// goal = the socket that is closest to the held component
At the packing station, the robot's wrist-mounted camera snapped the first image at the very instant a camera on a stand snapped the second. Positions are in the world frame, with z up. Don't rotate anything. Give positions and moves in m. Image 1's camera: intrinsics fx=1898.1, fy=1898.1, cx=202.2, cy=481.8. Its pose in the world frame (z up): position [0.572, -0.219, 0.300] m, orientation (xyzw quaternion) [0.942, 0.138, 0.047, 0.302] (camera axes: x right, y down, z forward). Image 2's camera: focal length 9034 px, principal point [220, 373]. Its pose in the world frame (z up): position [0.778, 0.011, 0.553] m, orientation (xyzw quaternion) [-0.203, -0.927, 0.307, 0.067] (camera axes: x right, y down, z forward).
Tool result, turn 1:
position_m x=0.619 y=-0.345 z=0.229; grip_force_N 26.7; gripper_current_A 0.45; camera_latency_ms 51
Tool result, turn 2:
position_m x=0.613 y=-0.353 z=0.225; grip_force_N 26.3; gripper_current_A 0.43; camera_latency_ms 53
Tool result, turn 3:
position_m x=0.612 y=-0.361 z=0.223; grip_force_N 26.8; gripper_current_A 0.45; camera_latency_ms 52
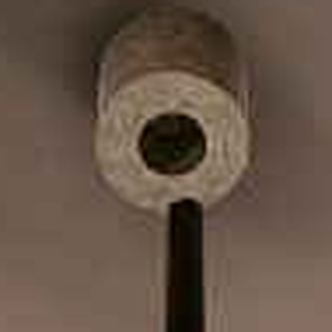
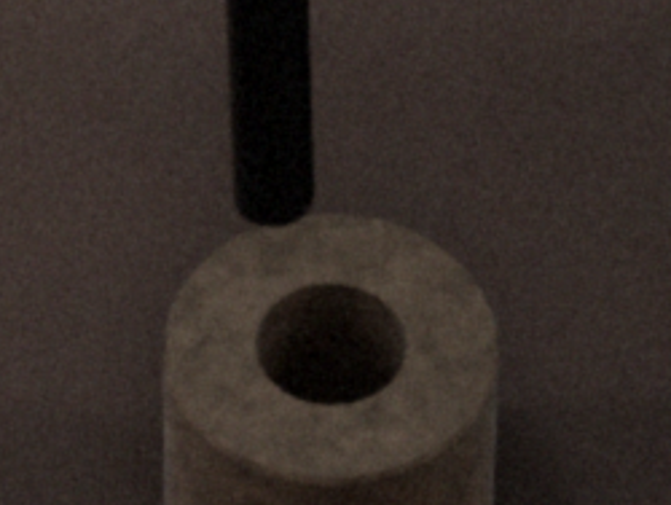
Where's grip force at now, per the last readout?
26.8 N
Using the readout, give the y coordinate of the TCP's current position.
-0.361
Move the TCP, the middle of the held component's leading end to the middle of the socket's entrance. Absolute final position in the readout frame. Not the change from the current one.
x=0.609 y=-0.358 z=0.208
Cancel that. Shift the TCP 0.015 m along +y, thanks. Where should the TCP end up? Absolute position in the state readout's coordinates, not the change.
x=0.612 y=-0.346 z=0.223
